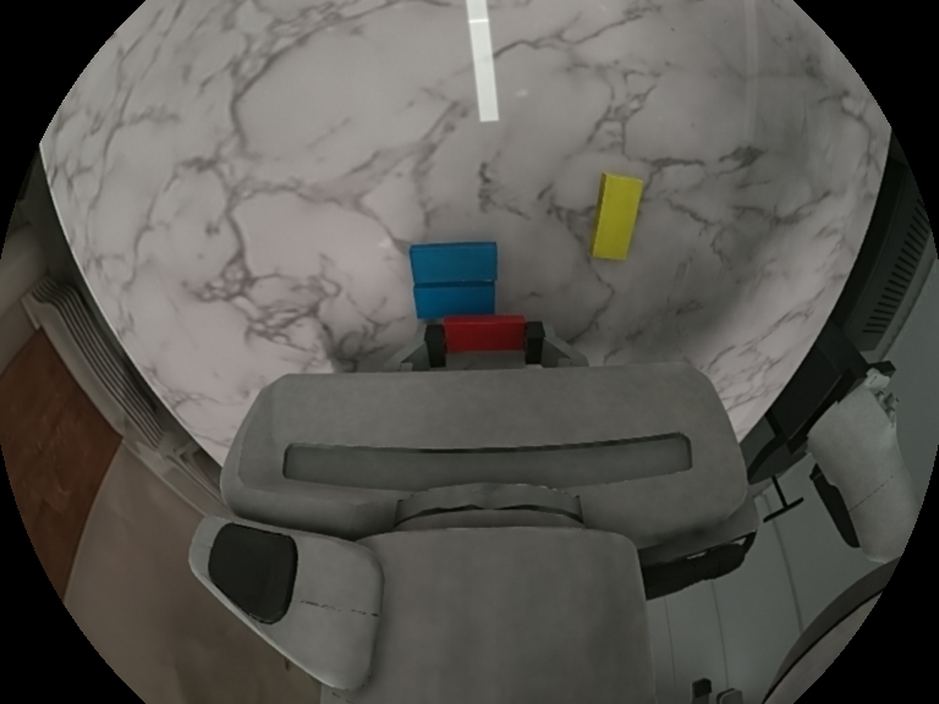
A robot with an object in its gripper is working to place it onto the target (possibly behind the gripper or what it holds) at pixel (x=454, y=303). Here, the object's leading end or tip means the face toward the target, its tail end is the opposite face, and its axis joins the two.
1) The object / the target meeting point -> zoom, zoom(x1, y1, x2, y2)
zoom(410, 210, 640, 440)
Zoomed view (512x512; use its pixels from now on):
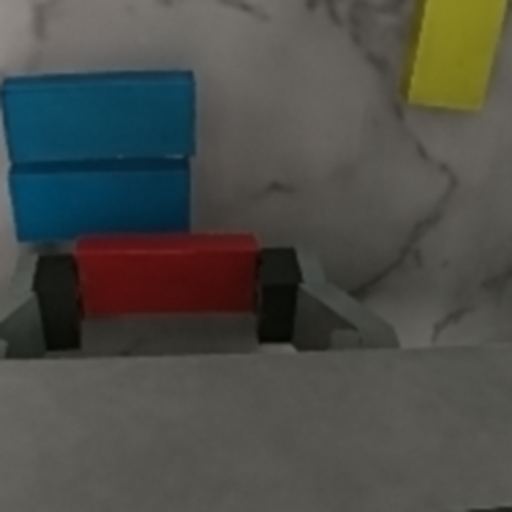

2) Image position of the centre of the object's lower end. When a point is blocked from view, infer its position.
[166, 265]

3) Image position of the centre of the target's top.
[100, 207]

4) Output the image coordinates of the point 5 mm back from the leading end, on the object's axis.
[167, 277]

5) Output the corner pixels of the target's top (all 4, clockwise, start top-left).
[5, 175], [191, 170], [190, 240], [16, 244]

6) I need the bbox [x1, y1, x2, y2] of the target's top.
[5, 170, 191, 244]

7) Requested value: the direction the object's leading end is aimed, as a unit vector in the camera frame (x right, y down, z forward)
[0.02, -0.66, 0.75]

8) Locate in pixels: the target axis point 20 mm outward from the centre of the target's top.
[95, 258]

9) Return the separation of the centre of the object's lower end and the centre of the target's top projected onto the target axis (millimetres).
4.3 mm

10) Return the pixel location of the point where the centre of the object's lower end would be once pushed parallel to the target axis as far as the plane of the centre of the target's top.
[166, 254]

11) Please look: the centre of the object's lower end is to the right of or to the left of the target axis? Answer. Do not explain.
right

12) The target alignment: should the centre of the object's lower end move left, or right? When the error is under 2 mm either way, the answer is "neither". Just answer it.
left

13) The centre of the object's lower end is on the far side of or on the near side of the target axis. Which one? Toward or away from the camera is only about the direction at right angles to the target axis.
far side

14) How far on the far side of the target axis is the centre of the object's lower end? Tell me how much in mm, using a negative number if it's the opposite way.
+13.7

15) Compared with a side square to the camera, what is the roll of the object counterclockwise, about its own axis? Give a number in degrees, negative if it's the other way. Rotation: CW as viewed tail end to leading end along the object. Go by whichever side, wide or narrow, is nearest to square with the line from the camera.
-1

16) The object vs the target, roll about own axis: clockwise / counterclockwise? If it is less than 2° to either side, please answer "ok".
ok
